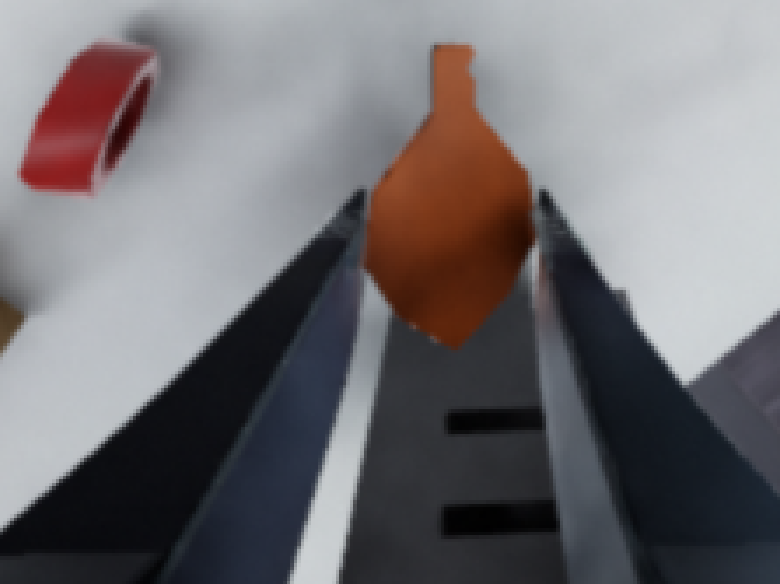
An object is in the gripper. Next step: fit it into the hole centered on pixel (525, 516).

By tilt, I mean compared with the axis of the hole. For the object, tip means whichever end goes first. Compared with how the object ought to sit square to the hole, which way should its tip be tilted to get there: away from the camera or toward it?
Away from the camera

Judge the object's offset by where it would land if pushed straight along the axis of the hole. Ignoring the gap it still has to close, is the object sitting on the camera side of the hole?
No

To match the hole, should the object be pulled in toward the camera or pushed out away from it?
Pulled in

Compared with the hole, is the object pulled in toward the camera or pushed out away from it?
Pushed out

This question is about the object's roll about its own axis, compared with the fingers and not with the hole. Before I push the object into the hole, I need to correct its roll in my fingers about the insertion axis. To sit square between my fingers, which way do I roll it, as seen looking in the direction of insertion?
Clockwise

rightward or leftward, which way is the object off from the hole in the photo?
leftward

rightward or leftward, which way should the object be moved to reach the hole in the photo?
rightward

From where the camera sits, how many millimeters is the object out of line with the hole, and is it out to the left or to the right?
12.6 mm, to the left

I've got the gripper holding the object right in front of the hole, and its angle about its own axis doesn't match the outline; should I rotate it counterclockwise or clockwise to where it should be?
Rotate it 17° clockwise.

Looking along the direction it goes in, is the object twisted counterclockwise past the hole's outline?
Yes.

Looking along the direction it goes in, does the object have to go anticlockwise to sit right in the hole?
No
